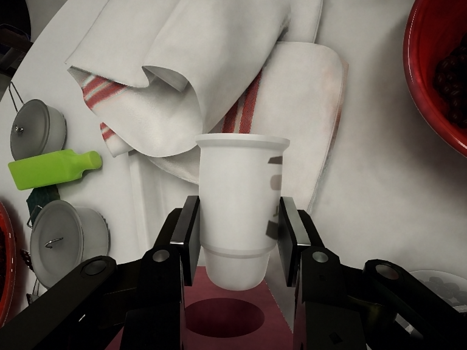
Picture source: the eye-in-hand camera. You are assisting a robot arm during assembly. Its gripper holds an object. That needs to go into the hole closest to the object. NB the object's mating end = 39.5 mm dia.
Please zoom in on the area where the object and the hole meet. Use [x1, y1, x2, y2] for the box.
[30, 50, 320, 340]
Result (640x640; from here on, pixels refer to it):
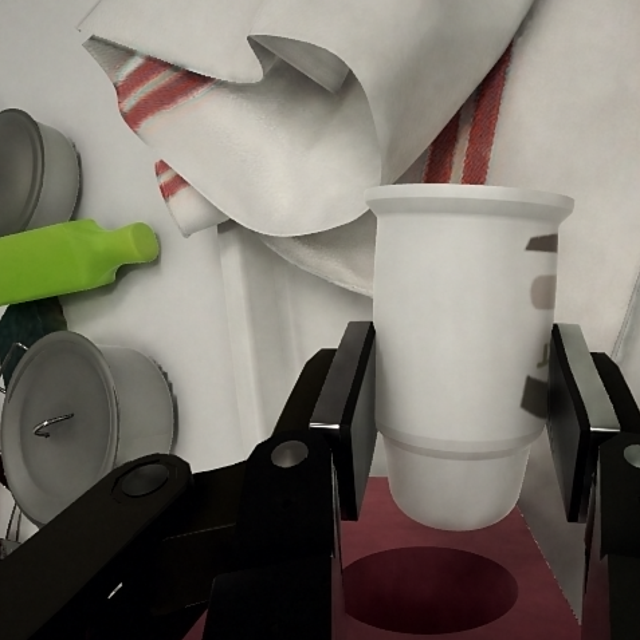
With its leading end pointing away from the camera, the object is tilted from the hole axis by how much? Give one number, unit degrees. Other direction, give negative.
8
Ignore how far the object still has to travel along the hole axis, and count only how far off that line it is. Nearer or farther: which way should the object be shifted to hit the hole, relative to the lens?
Farther
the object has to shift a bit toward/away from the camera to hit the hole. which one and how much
away, 4 mm
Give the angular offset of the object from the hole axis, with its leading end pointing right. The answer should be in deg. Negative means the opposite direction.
-1
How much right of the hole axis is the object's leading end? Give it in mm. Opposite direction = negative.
6
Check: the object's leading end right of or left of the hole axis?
Right
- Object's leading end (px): [453, 509]
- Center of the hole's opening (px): [426, 583]
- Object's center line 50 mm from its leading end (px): [463, 290]
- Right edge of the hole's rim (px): [517, 585]
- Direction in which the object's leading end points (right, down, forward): [-0.05, 1.00, 0.04]
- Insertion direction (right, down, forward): [-0.03, 0.99, -0.10]
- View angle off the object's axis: 64 degrees
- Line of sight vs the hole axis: 66 degrees
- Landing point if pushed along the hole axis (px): [451, 591]
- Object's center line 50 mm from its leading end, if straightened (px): [458, 290]
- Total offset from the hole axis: 7 mm
